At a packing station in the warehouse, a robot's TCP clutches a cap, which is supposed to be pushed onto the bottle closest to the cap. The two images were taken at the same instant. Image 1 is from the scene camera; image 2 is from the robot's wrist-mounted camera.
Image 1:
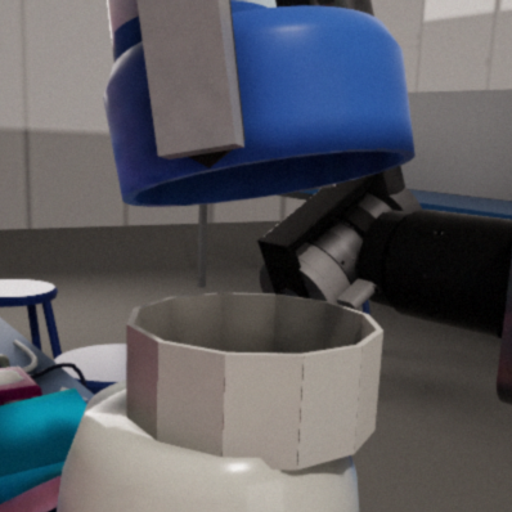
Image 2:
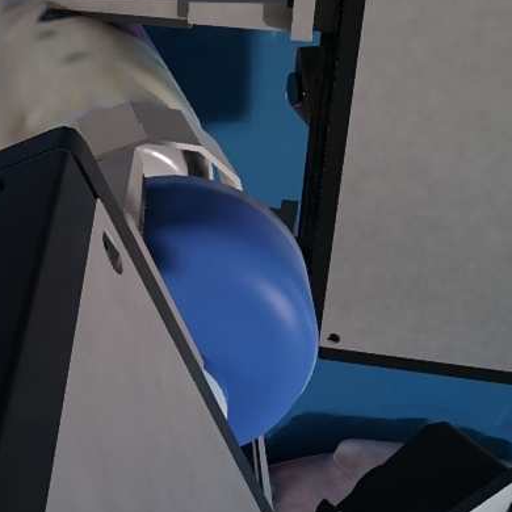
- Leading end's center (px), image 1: (268, 181)
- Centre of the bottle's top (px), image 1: (254, 318)
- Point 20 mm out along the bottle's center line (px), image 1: (258, 225)
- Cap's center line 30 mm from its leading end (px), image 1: (246, 35)
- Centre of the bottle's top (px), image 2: (147, 236)
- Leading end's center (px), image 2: (175, 292)
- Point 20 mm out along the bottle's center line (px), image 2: (165, 279)
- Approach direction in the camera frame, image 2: [-0.23, -0.57, 0.79]
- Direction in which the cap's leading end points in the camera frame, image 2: [0.03, -0.57, 0.82]
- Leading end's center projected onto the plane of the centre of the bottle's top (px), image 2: (149, 228)
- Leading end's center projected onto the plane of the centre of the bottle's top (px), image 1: (263, 317)
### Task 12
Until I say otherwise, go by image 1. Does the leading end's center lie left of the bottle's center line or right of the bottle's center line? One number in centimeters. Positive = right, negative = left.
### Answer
0.18
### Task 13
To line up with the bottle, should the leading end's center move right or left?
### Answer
Left
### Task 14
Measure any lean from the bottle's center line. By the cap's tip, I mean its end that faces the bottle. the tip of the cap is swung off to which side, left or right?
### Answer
right
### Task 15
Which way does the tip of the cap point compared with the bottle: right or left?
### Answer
Right
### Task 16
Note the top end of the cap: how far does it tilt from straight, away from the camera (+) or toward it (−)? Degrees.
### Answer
10°
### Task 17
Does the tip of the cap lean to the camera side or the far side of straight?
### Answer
It leans to the camera side, by 10°.
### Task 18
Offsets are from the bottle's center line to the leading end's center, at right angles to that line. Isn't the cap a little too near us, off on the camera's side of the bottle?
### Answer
No
